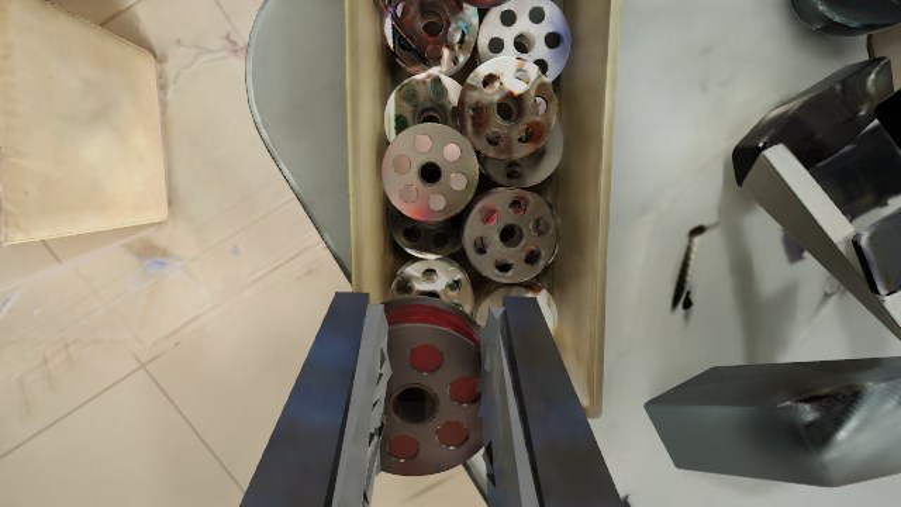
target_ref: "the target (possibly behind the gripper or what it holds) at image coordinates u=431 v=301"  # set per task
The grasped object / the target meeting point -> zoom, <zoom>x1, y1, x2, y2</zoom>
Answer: <zoom>260, 137, 630, 507</zoom>
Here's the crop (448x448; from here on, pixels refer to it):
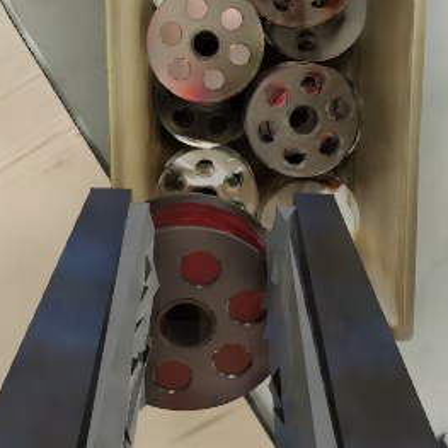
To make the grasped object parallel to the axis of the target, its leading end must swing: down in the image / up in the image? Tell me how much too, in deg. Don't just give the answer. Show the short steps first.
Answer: Leading end at (188, 277)
10 mm back along its center line: (186, 320)
If it were straight, that would be at (185, 310)
The difference has a component of 10.3 px down in the image
At about 7.51 px/mm, that's 10.3 / 7.51 = 1.4 mm
Its rear end leans asin(1.4 / 10) = 8° that way, so its leading end points up in the image
=> 8° down
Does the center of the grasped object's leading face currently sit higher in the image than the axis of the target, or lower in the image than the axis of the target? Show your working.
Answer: Leading end at (188, 277), target at (206, 199)
Gap along the axis ≈ 62.4 mm
Pushed straight on, it lands at (197, 176)
Its miss has a component of 23.2 px up in the image
Scale that way ≈ 3.91 px/mm
Offset = 23.2 / 3.91 = 5.9 mm
=> Higher
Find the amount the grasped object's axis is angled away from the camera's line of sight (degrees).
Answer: 31
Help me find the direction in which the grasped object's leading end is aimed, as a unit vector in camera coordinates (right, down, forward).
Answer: [-0.04, -0.30, 0.95]
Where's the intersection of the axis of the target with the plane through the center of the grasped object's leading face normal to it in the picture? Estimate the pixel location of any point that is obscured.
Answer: (204, 316)
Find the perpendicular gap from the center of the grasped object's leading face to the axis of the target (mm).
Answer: 6.3
